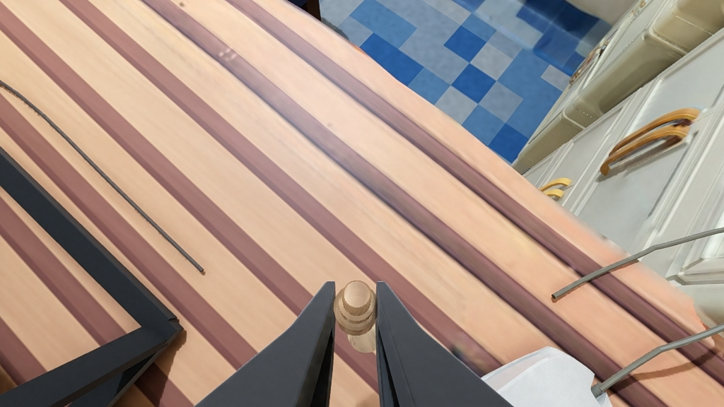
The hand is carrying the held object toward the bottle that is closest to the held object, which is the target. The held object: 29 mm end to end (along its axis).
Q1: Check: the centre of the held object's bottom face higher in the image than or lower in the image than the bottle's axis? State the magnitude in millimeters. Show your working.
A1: Leading end at [356, 313], bottle at [366, 336]
Gap along the axis ≈ 7.6 mm
Pushed straight on, it lands at [355, 312]
Its miss has a component of 24.4 px toward the top of the picture
Scale that way ≈ 2.96 px/mm
Offset = 24.4 / 2.96 = 8.2 mm
Answer: higher, 8.2 mm

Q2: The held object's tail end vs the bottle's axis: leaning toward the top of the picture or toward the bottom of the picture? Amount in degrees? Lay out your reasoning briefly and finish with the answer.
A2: Leading end at [356, 313]
20 mm back along its center line: [356, 301]
If it were straight, that would be at [356, 318]
The difference has a component of 17.0 px toward the top of the picture
At about 3.69 px/mm, that's 17.0 / 3.69 = 4.6 mm
Its tail end leans asin(4.6 / 20) = 13° that way, so its leading end points toward the bottom of the picture
Answer: up, 13 deg

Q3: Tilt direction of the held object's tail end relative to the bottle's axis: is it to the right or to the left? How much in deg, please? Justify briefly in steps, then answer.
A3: Leading end at [356, 313]
20 mm back along its center line: [356, 301]
If it were straight, that would be at [356, 318]
The difference has a component of 0.3 px to the left
At about 3.53 px/mm, that's 0.3 / 3.53 = 0.1 mm
Its tail end leans asin(0.1 / 20) = 0° that way
Answer: 0 deg
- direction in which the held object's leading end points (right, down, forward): [-0.02, 0.47, 0.88]
